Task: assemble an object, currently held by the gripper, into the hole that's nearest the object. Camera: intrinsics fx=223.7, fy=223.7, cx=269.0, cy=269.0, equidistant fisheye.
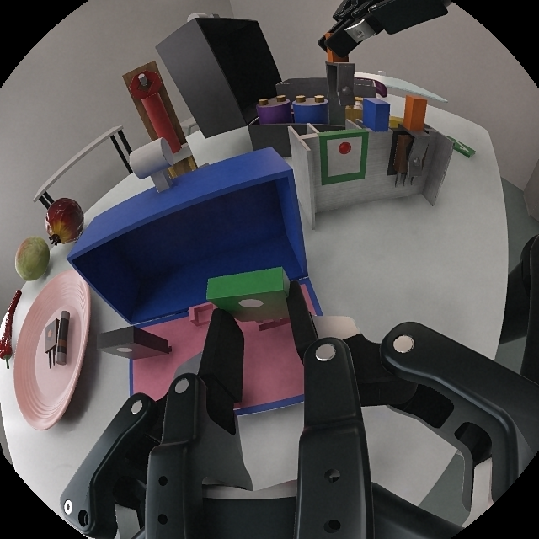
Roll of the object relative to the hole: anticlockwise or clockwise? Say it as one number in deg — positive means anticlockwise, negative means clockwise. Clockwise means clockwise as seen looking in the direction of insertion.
-13
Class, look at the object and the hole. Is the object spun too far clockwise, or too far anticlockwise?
clockwise
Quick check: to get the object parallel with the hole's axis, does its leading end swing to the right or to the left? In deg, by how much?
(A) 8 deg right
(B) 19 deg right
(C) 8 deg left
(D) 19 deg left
C
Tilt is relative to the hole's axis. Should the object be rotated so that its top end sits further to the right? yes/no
yes
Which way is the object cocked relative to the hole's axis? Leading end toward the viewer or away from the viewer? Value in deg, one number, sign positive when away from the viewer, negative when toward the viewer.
4
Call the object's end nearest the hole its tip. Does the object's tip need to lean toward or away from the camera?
It needs to lean toward the camera.
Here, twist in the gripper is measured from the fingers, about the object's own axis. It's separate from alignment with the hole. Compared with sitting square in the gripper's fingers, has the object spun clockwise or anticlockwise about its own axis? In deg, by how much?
Clockwise, 13 deg
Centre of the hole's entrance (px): (279, 322)
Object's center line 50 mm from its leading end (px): (246, 287)
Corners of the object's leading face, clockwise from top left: (261, 321), (297, 317), (297, 320), (261, 324)
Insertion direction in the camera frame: [0.17, 0.56, 0.81]
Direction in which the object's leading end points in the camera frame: [0.28, 0.45, 0.85]
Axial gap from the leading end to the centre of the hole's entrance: 2.8 mm
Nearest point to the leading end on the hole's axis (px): (278, 321)
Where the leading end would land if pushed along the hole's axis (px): (279, 322)
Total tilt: 9 deg
